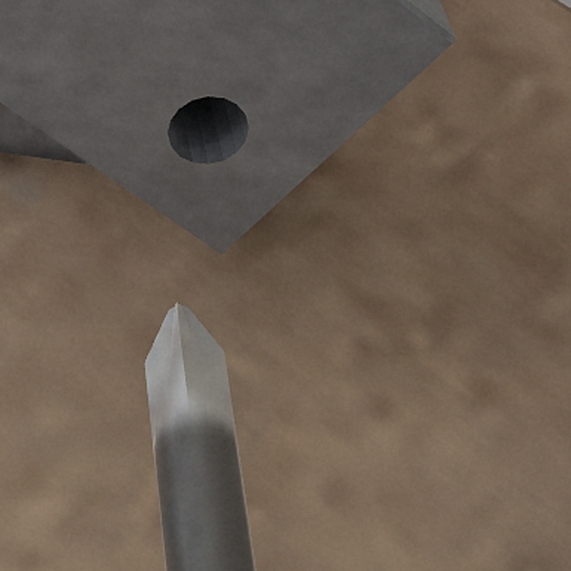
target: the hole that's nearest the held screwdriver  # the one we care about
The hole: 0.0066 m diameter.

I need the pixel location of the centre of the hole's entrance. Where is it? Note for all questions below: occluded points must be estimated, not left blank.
(208, 130)
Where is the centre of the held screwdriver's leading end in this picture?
(178, 308)
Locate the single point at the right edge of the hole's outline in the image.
(248, 122)
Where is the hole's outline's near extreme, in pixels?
(201, 97)
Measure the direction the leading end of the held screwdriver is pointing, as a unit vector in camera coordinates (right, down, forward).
[-0.01, -0.59, 0.81]
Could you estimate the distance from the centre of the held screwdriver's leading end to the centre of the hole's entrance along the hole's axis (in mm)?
27.0 mm
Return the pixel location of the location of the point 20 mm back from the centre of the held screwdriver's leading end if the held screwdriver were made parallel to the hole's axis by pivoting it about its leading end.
(215, 511)
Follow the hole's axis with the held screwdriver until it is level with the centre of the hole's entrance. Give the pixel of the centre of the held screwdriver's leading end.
(139, 97)
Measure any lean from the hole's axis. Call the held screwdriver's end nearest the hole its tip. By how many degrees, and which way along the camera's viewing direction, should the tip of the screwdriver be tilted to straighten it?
2° away from the camera
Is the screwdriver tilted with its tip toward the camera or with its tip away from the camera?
It's tilted 2° with its tip toward the camera.
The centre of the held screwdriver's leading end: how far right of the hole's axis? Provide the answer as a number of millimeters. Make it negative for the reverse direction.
-4.8
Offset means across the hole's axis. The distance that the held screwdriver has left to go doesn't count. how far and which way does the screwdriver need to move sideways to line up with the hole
4.8 mm right
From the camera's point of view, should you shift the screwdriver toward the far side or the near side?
The far side
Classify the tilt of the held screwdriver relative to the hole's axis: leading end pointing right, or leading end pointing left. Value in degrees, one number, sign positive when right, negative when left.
2
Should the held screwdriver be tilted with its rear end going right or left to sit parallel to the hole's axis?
Right
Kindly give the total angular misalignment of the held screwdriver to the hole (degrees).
3 degrees
